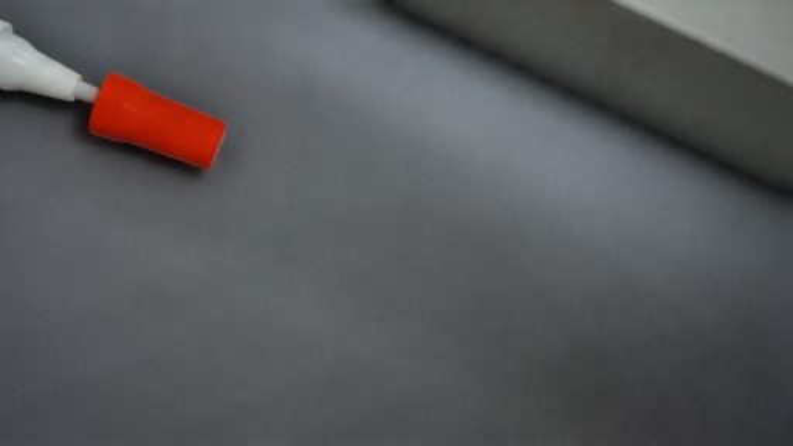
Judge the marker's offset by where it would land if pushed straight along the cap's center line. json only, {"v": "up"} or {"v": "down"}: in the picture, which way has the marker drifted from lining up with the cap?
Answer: {"v": "up"}
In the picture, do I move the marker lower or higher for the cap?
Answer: Move it lower in the picture.
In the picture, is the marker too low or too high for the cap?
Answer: It's too high in the picture.
